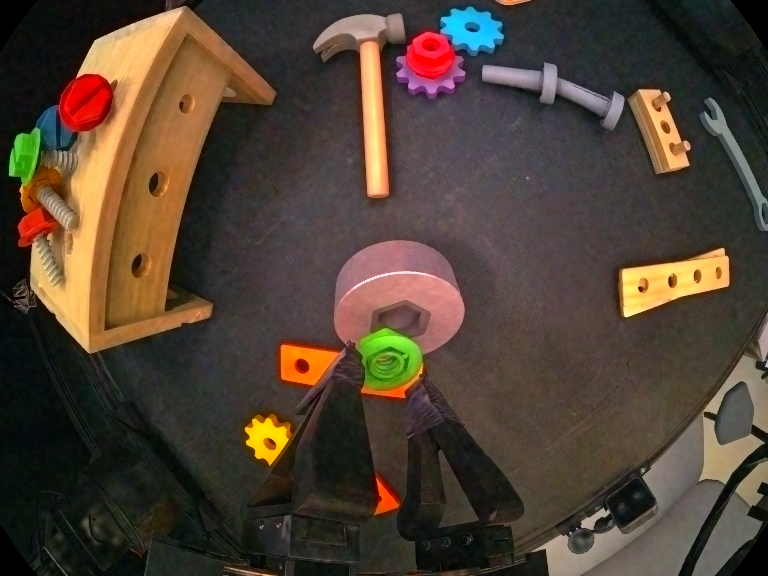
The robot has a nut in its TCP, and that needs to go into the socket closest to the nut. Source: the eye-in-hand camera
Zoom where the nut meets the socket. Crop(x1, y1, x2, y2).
crop(330, 270, 460, 400)
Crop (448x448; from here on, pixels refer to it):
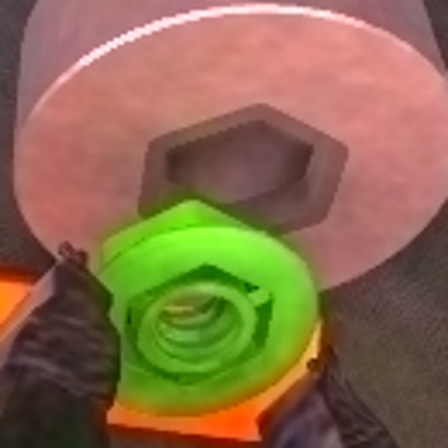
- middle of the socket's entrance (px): [241, 183]
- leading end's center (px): [182, 276]
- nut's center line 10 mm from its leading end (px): [194, 320]
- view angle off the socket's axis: 50 degrees
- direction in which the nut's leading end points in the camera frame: [-0.17, -0.44, 0.88]
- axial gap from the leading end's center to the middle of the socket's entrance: 16.8 mm
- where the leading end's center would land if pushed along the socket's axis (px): [175, 189]

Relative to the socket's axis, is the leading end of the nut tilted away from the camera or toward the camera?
away

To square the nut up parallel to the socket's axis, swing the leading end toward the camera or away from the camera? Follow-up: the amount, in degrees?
15 degrees toward

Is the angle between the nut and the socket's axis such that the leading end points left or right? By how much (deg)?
8 degrees left

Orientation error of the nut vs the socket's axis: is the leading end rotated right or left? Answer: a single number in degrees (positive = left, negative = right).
+8

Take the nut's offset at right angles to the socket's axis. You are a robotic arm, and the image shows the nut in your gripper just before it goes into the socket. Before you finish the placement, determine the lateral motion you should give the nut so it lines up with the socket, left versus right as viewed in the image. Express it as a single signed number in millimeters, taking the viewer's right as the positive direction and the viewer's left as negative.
+10.3 mm

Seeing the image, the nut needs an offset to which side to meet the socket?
The right
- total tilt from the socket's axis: 17 degrees
